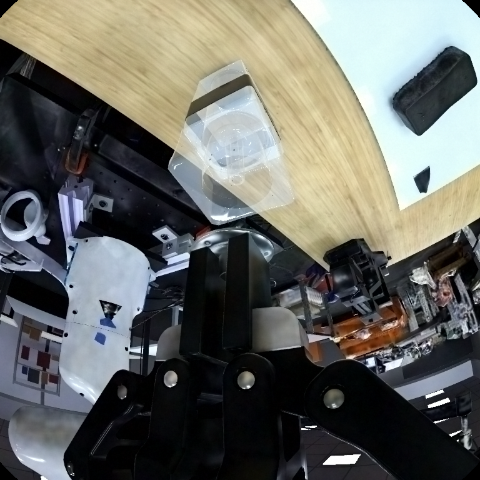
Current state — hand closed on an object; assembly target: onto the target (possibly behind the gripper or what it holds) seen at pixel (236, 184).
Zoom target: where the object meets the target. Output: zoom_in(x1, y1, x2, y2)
zoom_in(100, 100, 320, 320)
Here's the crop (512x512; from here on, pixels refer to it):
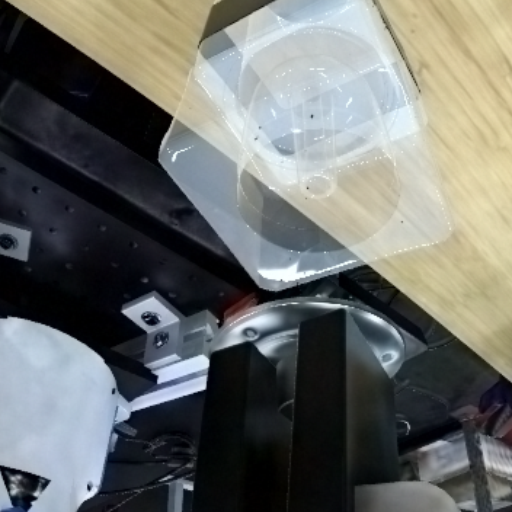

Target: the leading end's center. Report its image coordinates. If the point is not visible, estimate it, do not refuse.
(307, 357)

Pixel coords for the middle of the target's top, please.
(318, 197)

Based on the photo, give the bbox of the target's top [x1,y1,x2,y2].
[148, 53, 459, 298]

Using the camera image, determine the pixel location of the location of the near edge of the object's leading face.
(302, 296)

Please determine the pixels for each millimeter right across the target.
5.3

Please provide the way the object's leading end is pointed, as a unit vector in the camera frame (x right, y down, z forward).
[-0.06, -0.82, 0.58]

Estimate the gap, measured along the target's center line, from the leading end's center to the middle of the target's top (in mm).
31.4

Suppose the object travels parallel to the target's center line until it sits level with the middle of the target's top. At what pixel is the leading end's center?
(302, 221)

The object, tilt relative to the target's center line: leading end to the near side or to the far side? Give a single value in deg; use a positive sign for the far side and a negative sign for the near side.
0.1

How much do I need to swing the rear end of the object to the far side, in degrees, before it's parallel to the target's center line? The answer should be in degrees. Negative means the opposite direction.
0.1

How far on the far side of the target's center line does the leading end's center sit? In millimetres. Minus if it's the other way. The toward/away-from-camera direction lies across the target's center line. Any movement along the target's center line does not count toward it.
6.2

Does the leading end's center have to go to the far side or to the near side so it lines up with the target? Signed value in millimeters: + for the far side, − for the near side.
-6.2

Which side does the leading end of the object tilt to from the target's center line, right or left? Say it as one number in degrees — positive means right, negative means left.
-0.1
